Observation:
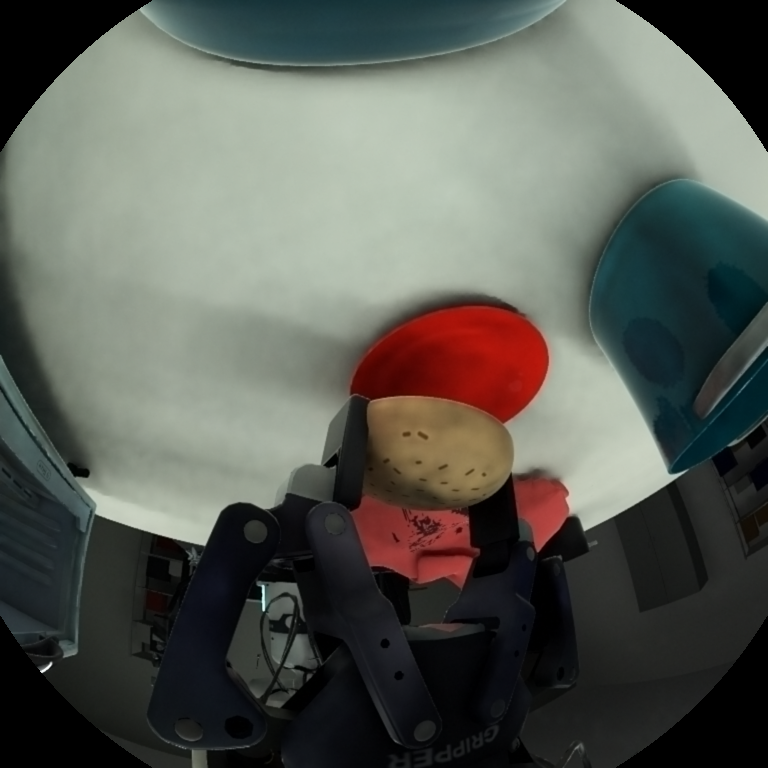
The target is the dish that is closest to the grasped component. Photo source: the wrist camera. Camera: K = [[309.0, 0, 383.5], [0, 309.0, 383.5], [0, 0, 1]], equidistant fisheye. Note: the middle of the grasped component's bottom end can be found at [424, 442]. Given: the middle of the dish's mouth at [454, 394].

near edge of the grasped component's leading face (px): [404, 393]
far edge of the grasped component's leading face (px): [435, 472]
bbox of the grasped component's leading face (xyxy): [340, 393, 509, 472]
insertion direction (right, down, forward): [-0.08, -0.75, 0.66]
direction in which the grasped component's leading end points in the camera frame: [0.15, -0.80, 0.58]

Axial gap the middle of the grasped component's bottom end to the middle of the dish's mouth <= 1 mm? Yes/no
no
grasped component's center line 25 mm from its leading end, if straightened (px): [434, 502]
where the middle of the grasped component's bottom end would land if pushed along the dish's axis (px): [413, 383]
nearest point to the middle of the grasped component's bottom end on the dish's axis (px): [469, 449]

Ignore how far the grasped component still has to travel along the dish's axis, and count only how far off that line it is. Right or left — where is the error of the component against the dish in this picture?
Left

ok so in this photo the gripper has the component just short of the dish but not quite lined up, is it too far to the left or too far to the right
too far to the left

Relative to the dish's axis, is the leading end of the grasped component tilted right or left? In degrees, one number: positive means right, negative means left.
14

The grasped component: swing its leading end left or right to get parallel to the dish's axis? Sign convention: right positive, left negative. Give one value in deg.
-14

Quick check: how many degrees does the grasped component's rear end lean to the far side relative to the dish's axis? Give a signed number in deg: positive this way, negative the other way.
2

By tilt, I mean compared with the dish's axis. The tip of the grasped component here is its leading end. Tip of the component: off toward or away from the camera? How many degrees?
Toward, 2°

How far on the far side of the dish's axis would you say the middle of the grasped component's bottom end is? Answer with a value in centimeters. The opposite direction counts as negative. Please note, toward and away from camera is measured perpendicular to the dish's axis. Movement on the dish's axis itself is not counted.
-1.57

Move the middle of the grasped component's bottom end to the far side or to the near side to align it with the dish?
far side
